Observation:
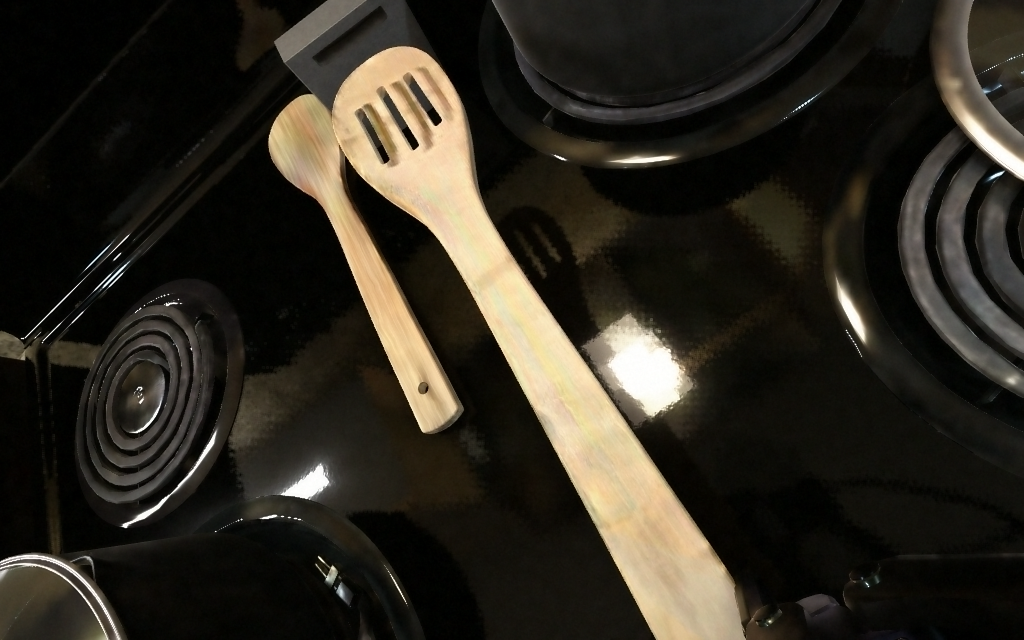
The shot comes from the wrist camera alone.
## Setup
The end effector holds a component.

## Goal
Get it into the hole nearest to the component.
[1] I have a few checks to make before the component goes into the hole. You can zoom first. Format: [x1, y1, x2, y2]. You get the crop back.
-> [210, 0, 550, 340]
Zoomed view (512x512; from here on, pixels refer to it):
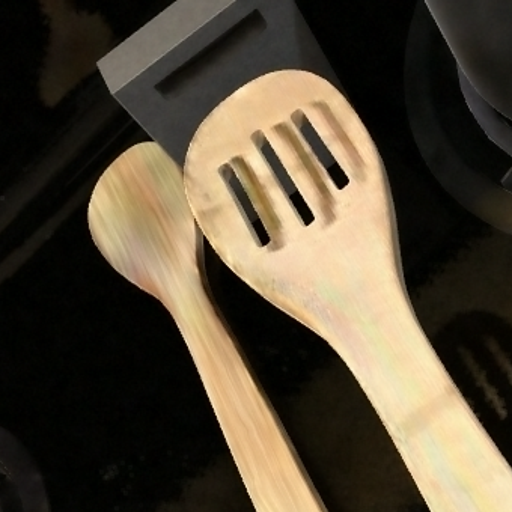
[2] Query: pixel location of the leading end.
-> (236,99)
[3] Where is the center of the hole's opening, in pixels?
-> (212,58)
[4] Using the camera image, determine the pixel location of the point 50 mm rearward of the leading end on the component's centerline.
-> (291,190)
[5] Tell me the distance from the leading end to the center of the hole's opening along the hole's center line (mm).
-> 44.1 mm
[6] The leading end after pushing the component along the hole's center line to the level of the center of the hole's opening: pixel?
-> (195,30)
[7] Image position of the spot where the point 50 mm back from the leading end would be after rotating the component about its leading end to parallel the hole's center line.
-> (292,191)
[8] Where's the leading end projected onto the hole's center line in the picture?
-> (254,126)
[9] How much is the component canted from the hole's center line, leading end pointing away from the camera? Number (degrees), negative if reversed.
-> +1
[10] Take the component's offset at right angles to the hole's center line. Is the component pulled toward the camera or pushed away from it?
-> pulled
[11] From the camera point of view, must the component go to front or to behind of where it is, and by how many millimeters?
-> To behind, 11.3 mm
